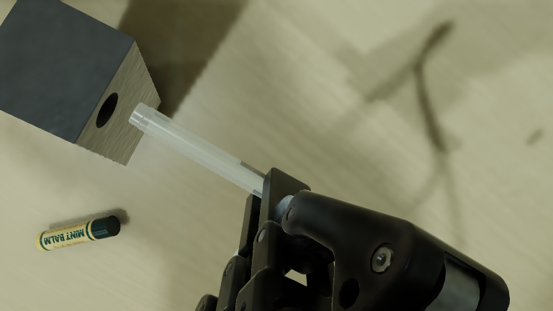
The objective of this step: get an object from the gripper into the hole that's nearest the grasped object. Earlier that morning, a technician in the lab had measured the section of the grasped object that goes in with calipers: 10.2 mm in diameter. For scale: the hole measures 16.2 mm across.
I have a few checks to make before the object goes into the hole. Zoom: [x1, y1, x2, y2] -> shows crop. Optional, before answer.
[70, 40, 230, 200]
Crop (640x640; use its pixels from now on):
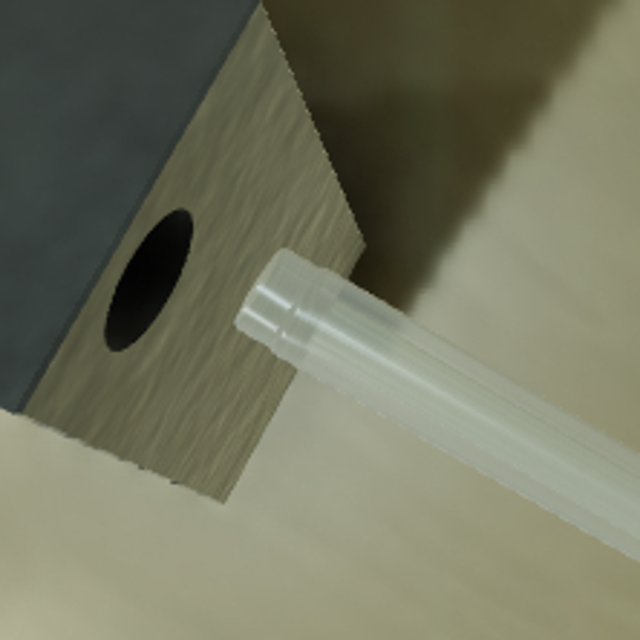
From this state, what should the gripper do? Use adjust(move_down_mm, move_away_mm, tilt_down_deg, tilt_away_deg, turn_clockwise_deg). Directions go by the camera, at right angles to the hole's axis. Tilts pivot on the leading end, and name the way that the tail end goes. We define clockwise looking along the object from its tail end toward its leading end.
adjust(4.2, 2.6, -5, -9, 0)
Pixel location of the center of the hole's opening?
(150, 280)
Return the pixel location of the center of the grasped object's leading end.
(258, 286)
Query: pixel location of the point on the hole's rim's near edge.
(124, 269)
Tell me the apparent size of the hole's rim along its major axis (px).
160 px
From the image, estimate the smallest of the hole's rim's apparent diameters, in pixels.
52 px
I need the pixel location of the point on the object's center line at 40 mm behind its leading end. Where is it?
(599, 484)
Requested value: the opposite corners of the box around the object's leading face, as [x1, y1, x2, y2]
[232, 246, 283, 326]
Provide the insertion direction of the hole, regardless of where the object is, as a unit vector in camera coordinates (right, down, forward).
[-0.89, -0.44, -0.12]
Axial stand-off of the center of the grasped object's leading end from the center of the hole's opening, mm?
10.4 mm
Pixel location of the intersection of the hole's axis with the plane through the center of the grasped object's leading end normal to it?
(245, 326)
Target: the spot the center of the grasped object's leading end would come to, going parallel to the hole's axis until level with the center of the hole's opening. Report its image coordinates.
(161, 239)
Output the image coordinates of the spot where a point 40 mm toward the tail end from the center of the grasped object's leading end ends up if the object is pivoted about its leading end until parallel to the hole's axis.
(616, 459)
